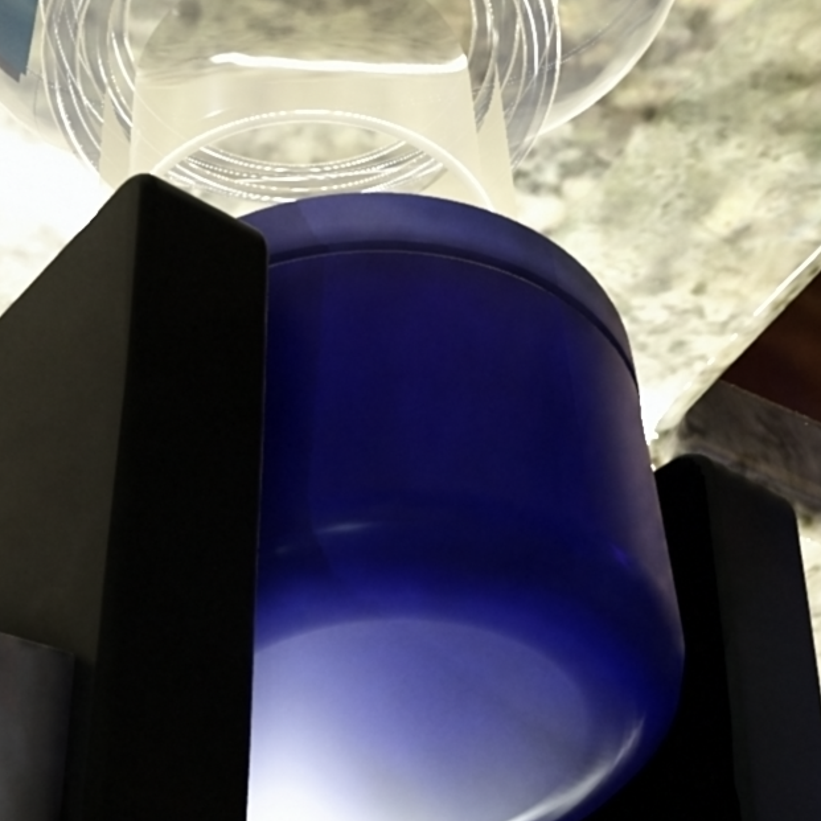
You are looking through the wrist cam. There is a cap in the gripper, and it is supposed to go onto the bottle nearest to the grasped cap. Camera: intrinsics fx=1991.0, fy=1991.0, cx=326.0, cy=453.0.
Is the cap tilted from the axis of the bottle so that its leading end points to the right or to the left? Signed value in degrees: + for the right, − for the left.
-1
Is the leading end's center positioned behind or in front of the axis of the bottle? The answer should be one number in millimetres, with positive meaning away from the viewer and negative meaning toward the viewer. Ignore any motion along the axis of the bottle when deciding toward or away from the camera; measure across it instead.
2
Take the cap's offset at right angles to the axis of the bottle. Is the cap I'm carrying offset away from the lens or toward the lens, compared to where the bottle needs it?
It's offset away from the lens.
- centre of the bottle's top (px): [307, 269]
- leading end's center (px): [359, 398]
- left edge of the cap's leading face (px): [87, 412]
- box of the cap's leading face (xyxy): [86, 187, 630, 571]
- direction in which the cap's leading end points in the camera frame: [-0.04, -0.74, 0.68]
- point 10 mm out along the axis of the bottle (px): [310, 390]
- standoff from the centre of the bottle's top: 9 mm
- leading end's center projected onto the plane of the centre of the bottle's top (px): [354, 291]
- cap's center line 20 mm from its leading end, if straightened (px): [374, 687]
